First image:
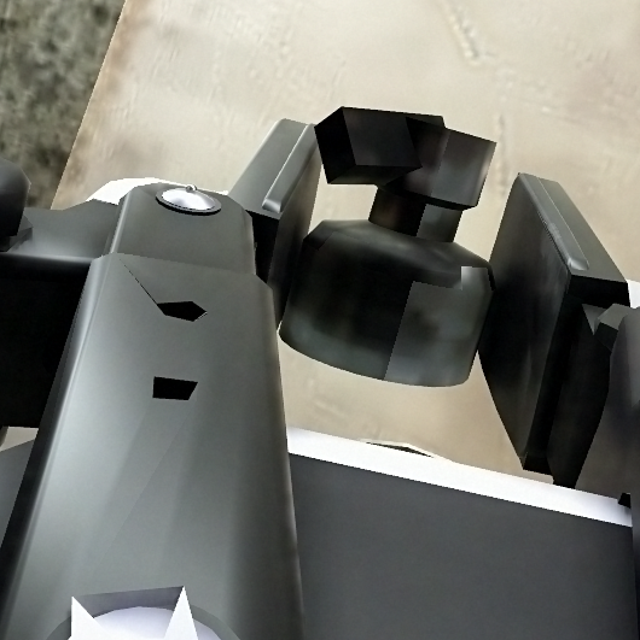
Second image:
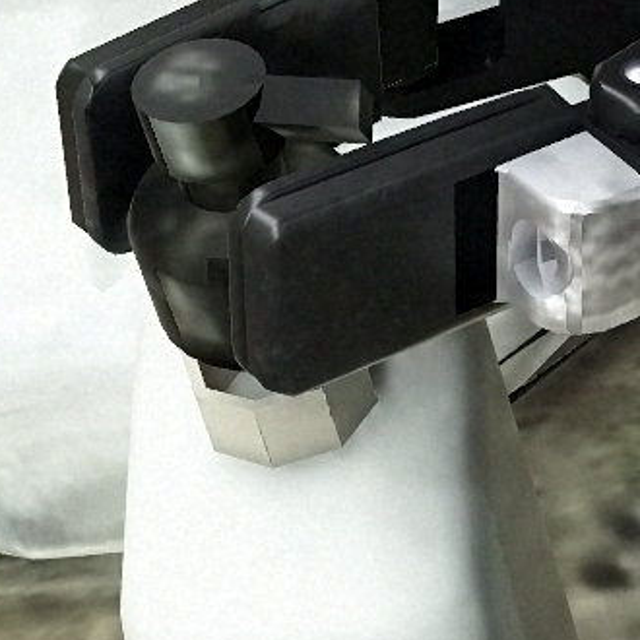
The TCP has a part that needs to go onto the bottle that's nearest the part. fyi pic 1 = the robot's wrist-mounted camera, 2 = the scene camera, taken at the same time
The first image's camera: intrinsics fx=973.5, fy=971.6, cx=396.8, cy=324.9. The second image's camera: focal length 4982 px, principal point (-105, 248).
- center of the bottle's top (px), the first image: (411, 469)
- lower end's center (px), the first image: (373, 357)
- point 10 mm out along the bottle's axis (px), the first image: (432, 398)
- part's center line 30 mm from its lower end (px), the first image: (441, 129)
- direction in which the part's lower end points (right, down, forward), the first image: [-0.28, 0.94, 0.18]
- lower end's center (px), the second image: (276, 298)
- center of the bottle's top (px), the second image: (268, 345)
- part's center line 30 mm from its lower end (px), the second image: (198, 83)
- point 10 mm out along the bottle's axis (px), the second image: (245, 277)
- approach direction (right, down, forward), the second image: [0.29, 0.73, 0.61]
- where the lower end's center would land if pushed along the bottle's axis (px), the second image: (306, 388)
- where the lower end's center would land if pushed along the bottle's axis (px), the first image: (347, 449)

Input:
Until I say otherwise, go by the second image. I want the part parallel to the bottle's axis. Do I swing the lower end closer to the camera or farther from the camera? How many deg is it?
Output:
0°

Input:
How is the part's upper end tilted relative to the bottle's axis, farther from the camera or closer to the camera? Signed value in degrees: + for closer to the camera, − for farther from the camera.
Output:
0

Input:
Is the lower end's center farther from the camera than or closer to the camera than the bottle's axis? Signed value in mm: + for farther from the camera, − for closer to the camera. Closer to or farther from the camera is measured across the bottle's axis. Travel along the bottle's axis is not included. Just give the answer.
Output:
-8.5

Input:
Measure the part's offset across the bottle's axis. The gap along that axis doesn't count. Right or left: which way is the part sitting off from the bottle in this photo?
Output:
right

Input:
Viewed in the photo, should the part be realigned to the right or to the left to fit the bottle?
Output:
Left
